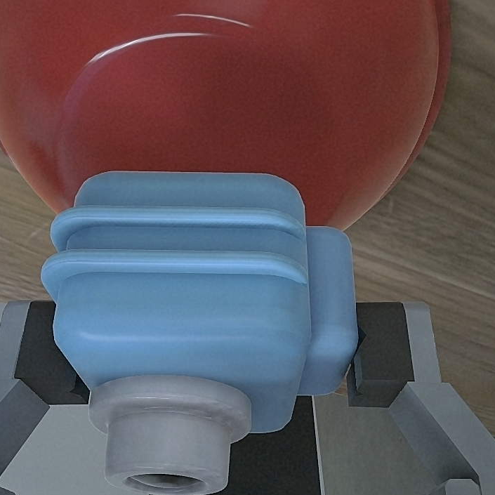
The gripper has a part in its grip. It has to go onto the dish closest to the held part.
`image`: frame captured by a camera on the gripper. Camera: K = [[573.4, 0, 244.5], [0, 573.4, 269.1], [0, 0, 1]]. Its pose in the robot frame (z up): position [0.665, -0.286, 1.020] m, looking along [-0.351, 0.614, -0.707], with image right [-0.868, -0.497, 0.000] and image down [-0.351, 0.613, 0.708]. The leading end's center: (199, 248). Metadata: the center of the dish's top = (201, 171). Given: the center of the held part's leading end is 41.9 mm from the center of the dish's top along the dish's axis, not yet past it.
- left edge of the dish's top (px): (48, 155)
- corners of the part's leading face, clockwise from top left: (79, 165), (298, 167), (281, 305), (131, 304)
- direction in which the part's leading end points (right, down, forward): [0.01, -0.86, 0.50]
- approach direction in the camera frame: [0.00, -0.71, 0.71]
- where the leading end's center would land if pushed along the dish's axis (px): (207, 148)
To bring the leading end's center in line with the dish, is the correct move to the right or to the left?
left
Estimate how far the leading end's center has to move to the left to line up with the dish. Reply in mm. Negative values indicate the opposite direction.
1
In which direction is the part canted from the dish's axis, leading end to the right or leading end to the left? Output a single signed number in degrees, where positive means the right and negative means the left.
-1
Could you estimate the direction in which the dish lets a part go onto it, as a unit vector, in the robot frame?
[0.00, 0.00, -1.00]
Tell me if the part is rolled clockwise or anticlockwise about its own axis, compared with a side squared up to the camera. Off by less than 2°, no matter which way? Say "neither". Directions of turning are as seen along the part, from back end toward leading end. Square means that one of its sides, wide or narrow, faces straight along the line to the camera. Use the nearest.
anticlockwise
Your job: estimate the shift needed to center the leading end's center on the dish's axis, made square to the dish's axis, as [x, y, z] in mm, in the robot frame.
[-1.9, 7.9, 0.0]
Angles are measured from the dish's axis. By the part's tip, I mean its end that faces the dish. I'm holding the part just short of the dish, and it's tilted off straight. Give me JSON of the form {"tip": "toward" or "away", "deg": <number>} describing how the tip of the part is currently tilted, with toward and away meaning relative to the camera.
{"tip": "toward", "deg": 15}
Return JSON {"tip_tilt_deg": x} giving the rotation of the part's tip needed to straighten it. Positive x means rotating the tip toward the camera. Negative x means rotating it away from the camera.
{"tip_tilt_deg": -15}
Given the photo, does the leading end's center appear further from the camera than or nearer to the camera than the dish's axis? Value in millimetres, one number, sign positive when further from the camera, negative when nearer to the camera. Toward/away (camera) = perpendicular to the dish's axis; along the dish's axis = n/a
-8
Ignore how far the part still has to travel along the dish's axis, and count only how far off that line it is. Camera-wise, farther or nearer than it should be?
Nearer
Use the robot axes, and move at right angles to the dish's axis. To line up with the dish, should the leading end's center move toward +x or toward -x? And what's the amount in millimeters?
-x, 2 mm
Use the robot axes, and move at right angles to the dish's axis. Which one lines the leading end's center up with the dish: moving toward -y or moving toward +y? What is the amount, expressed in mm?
+y, 8 mm
